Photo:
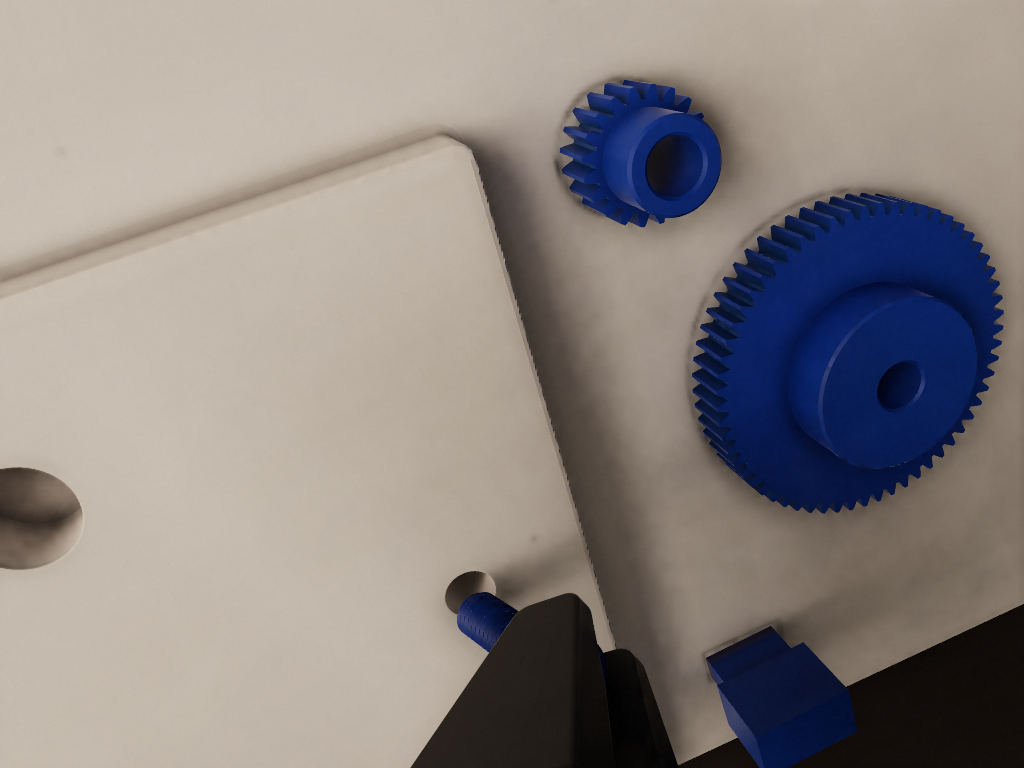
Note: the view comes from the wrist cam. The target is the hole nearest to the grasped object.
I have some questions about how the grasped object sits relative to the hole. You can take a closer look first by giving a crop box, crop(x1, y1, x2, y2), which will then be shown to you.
crop(410, 560, 540, 690)
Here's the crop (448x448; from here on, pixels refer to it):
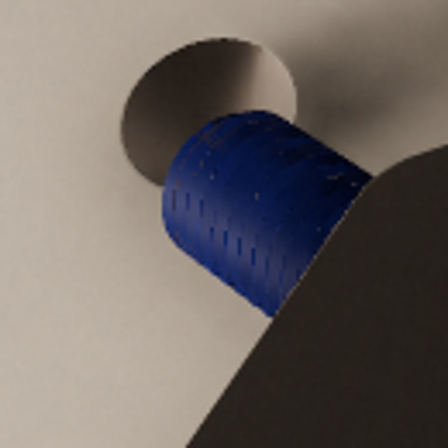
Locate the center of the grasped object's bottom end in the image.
[233, 184]
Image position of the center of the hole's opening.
[209, 117]
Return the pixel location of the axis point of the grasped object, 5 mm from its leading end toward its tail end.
[284, 220]
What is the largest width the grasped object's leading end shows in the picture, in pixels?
168 px
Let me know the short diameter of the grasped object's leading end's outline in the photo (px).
131 px
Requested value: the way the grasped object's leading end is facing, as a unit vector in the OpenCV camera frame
[-0.53, -0.14, 0.84]
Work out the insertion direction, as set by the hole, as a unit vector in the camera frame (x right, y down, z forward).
[-0.28, -0.35, 0.89]
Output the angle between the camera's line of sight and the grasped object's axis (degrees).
37 deg
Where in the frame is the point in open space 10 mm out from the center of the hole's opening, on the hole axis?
[260, 231]
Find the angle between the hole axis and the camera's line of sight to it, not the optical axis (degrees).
37 deg
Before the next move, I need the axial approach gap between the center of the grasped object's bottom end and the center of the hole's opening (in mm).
5.1 mm
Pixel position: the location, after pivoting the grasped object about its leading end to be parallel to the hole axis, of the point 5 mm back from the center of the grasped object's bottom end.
[259, 243]
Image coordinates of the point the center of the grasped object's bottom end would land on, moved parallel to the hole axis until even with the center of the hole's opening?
[208, 127]
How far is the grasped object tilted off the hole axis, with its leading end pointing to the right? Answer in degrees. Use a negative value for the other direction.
-18
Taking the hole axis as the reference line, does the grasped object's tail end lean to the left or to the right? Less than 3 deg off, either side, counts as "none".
right
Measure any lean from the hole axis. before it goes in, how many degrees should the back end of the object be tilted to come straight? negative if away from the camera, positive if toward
-5°
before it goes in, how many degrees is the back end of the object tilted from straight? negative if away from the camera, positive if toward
+5°
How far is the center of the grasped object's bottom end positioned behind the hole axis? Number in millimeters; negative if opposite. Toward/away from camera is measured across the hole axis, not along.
0.5
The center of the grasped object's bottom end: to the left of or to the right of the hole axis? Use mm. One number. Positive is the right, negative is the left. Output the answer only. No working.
-0.3
